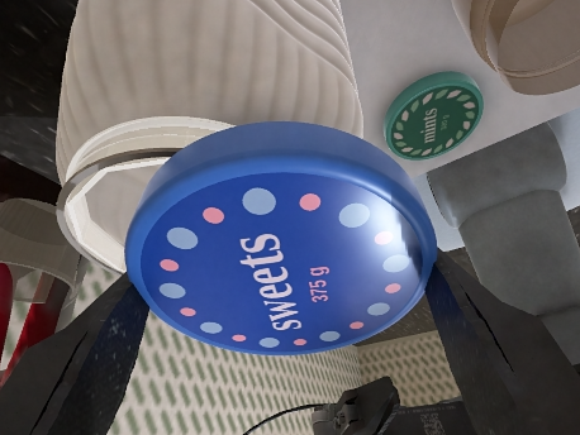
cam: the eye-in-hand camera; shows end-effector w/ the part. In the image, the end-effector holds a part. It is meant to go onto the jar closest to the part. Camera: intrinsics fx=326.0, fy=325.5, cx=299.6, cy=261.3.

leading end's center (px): (284, 257)
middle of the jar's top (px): (204, 246)
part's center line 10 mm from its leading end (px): (284, 282)
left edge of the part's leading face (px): (138, 247)
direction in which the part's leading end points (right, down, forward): [-0.04, -0.74, 0.67]
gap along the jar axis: 10.1 mm
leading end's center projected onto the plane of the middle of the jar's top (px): (283, 231)
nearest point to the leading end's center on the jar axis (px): (201, 272)
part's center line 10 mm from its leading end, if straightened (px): (285, 286)
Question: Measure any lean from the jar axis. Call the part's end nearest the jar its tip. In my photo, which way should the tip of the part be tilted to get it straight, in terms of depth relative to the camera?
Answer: Toward the camera
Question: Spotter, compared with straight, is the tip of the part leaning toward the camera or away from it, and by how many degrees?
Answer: Away from the camera, 13°
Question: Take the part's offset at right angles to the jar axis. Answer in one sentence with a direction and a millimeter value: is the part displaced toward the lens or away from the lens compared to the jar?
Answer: It is displaced 11.2 mm toward the lens.
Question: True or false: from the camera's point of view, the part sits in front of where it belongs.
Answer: True
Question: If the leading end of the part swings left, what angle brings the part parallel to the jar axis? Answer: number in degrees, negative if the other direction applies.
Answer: 3
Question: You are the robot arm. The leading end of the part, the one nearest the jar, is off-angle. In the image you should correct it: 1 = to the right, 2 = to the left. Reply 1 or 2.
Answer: 2
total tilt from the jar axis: 13°
